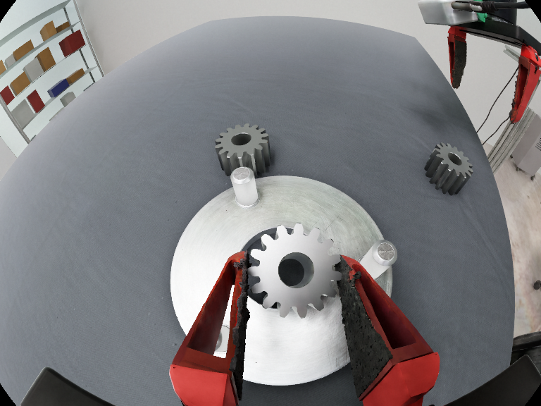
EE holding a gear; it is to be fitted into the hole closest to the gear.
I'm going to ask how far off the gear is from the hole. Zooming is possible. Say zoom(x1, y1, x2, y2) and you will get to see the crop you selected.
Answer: zoom(200, 200, 370, 370)
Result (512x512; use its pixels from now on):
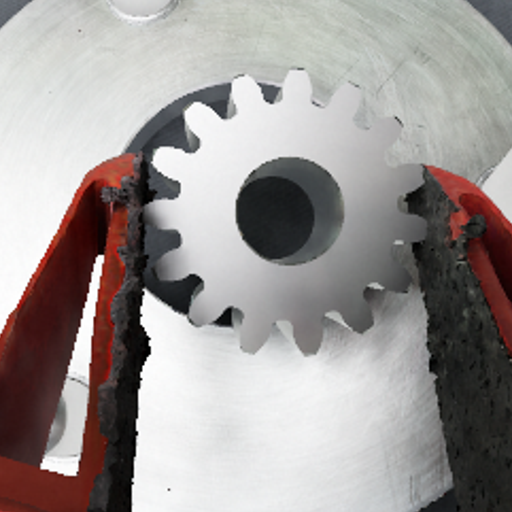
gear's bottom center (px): [272, 218]
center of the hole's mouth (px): [241, 195]
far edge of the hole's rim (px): [239, 80]
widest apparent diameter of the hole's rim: 261 px
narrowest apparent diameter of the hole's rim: 244 px
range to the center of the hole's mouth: 13.1 cm
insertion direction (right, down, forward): [0.07, 0.57, 0.82]
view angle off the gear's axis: 6.3°
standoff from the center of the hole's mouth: 7.7 mm
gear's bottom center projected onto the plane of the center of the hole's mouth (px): [271, 229]

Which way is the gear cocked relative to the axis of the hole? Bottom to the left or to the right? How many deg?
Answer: left, 4.6°

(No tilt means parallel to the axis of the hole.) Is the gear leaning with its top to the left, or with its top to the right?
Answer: Top to the right

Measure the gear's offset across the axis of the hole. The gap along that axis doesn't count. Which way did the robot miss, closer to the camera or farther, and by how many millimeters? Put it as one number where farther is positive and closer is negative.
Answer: -7.1 mm

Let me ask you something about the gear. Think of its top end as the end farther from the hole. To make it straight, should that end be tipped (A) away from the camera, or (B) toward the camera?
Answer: A
